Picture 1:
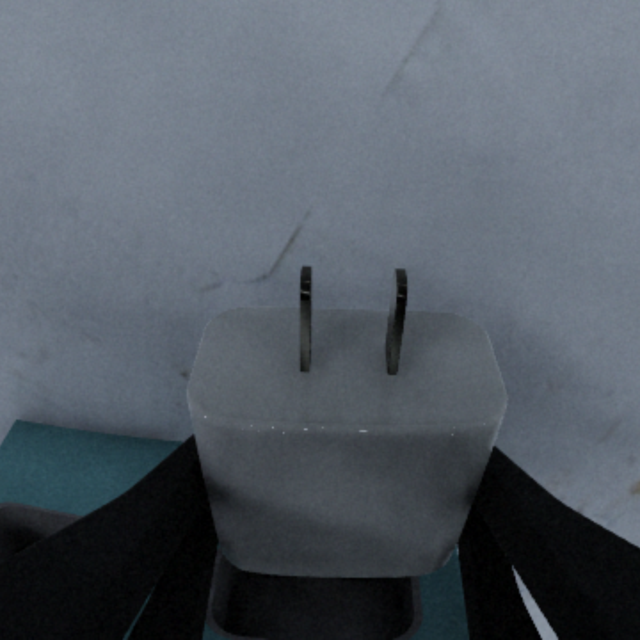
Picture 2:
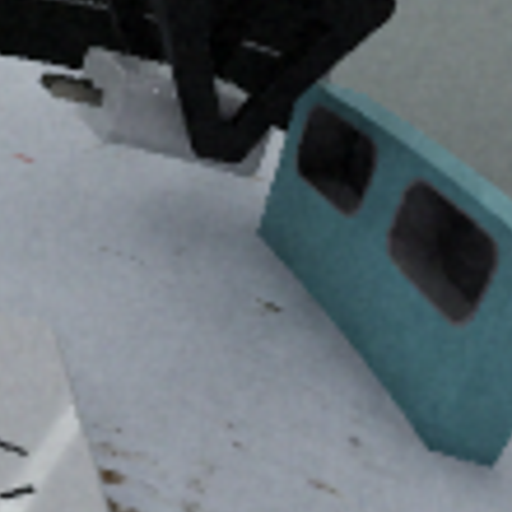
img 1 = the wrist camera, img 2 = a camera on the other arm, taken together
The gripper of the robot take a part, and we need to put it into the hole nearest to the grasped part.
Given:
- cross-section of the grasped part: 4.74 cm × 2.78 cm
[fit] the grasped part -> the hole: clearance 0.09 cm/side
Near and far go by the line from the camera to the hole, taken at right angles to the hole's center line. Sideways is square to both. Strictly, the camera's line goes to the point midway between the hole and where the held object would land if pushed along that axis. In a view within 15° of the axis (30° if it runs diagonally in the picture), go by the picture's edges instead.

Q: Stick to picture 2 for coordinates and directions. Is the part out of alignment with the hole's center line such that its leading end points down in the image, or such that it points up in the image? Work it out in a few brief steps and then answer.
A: Leading end at (242, 130)
50 mm back along its center line: (91, 91)
If it were straight, that would be at (90, 101)
The difference has a component of 10.3 px up in the image
At about 2.77 px/mm, that's 10.3 / 2.77 = 3.7 mm
Its rear end leans asin(3.7 / 50) = 4° that way, so its leading end points down in the image
So: down
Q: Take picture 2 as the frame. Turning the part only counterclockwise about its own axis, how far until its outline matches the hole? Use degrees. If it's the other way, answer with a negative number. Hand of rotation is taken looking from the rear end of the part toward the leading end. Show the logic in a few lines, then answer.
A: Across its leading end, its midline runs from (230, 163) to (253, 96)
Matched to the hole, that would run from (230, 163) to (254, 96)
So it's rolled about 1° counterclockwise
So: -1
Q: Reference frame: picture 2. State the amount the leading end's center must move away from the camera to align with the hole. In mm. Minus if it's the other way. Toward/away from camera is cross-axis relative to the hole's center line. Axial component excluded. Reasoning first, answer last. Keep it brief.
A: Picture 2: leading end at (242, 130), hole at (333, 158)
Picture 1: leading end at (337, 524), hole at (313, 590)
Let g be the gap along the axis, d the offset away from picture 2's camera, and s the offset downward in picture 2
s ≈ -1.2 mm
In picture 2 it looks 29.6 mm out along the axis: 0.88 g + 0.48 d = 29.6
In picture 1 it looks 5.4 mm across the axis (right is positive): 0.99 d - 0.16 s = 5.4
Solving: g = 30.8 mm, d = 5.3 mm
So: -5.3
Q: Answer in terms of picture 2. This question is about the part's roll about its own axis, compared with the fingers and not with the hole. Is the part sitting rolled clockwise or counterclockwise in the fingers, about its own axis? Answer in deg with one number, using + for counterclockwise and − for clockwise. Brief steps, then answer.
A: Across its leading end, its midline runs from (230, 163) to (253, 96)
Square in the fingers, that would run from (230, 163) to (253, 96)
So it's rolled about 0°
So: 0
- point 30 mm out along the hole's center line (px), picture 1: (311, 526)
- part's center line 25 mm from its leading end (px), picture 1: (342, 454)
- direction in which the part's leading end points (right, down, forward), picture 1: [-0.04, 0.88, 0.46]
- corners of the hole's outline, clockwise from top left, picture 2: (313, 101), (379, 147), (352, 221), (293, 168)
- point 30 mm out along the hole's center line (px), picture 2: (250, 135)
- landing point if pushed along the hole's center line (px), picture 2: (326, 152)
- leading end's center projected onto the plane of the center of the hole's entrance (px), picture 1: (335, 591)
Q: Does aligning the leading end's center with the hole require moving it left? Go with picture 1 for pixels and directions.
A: yes
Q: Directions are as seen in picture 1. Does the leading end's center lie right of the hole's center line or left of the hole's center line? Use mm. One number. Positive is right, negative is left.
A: 5.5
